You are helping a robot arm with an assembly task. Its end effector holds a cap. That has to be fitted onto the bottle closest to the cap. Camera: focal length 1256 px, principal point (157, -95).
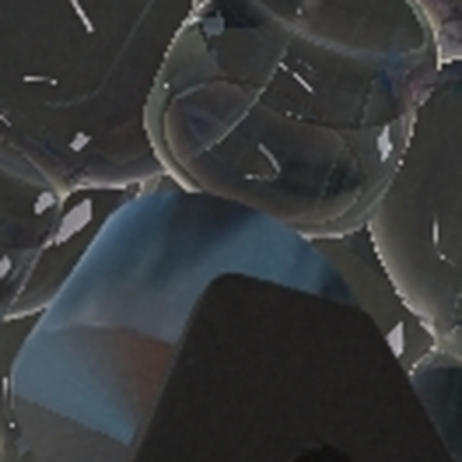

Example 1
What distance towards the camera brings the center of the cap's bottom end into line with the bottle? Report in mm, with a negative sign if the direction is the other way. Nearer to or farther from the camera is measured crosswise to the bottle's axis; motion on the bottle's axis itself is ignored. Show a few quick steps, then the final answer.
Leading end at (226, 309), bottle at (260, 156)
Gap along the axis ≈ 11.5 mm
Pushed straight on, it lands at (267, 213)
Its miss has a component of 49.1 px farther from the camera
Scale that way ≈ 5.83 px/mm
Offset = 49.1 / 5.83 = 8.4 mm
So: 8.4
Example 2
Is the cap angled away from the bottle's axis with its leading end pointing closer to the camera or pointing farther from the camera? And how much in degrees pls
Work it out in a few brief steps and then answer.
Leading end at (226, 309)
10 mm back along its center line: (184, 390)
If it were straight, that would be at (186, 403)
The difference has a component of 8.5 px closer to the camera
At about 5.04 px/mm, that's 8.5 / 5.04 = 1.7 mm
Its tail end leans asin(1.7 / 10) = 10° that way, so its leading end points farther from the camera
So: 10 degrees farther
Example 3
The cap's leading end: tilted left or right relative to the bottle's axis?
Right
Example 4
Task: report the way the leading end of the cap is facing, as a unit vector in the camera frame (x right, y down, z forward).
[0.41, -0.47, 0.78]
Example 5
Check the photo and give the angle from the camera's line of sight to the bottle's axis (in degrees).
55
